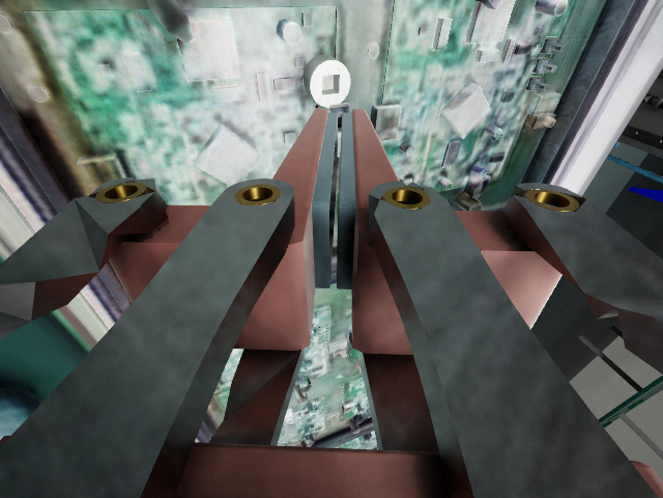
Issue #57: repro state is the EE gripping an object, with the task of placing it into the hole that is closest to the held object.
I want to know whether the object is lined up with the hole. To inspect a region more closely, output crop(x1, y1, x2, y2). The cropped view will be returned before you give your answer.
crop(260, 30, 380, 150)
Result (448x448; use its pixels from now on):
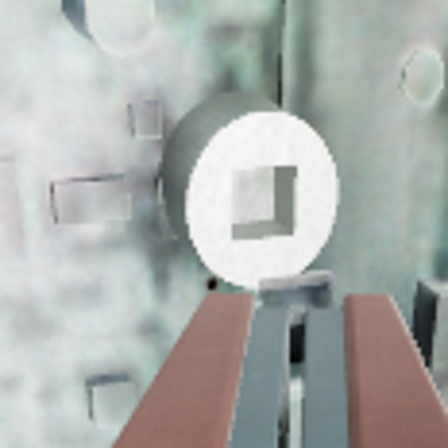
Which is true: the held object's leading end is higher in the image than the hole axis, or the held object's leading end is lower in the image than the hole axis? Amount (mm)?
Lower, 1.7 mm
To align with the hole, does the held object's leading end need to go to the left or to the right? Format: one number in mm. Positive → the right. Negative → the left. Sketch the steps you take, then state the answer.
Leading end at [299, 304], hole at [263, 203]
Gap along the axis ≈ 24.8 mm
Pushed straight in, it lands at [208, 227]
Its miss has a component of 55.8 px to the left
Scale that way ≈ 9.04 px/mm
Offset = 55.8 / 9.04 = 6.2 mm
Answer: 6.2
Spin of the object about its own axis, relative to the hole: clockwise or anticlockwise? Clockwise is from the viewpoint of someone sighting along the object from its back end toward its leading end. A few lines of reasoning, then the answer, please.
Across its leading end, its midline runs from [263, 309] to [335, 299]
Matched to the hole, that would run from [263, 303] to [335, 304]
So it's rolled about 8° anticlockwise
Answer: Anticlockwise
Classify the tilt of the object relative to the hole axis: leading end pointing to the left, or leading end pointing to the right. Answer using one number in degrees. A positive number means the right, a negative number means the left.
24
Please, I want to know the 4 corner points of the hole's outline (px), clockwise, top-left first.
[230, 170], [297, 163], [295, 235], [231, 242]
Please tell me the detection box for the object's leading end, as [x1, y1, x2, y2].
[259, 268, 338, 338]
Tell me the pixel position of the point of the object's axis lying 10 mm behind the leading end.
[297, 341]
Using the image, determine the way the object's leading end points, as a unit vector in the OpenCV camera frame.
[0.04, -0.64, 0.77]
